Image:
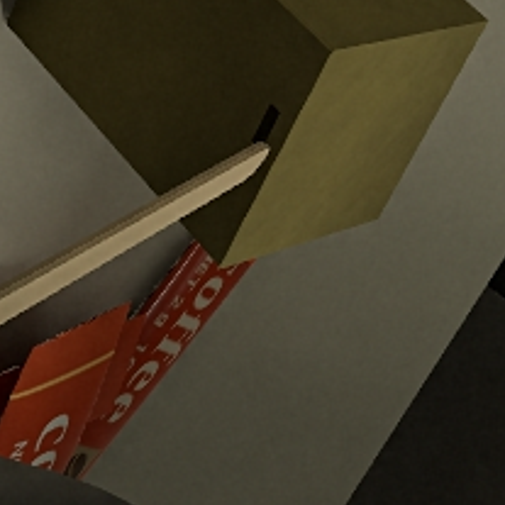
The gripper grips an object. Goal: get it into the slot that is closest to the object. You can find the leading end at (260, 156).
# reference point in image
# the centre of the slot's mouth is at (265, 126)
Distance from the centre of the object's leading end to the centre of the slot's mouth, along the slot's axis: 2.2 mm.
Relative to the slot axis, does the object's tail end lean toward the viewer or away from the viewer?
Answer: Toward
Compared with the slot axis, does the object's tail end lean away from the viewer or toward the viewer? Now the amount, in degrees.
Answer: Toward, 16 degrees
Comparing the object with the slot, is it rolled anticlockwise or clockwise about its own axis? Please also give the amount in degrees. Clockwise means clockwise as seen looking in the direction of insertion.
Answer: Clockwise, 4 degrees
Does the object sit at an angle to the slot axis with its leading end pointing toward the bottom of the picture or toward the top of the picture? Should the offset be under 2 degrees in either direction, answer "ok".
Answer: Up
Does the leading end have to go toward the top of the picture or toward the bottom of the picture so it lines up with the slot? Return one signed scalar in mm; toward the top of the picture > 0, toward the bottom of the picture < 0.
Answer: 3.6
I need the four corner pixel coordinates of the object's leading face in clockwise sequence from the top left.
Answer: (266, 138), (274, 145), (253, 173), (246, 166)
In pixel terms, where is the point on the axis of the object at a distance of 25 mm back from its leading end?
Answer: (172, 206)
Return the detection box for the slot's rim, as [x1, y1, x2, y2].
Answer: [251, 102, 280, 151]
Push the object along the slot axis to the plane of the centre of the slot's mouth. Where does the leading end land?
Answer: (271, 153)
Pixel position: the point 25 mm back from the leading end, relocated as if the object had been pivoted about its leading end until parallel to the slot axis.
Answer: (122, 191)
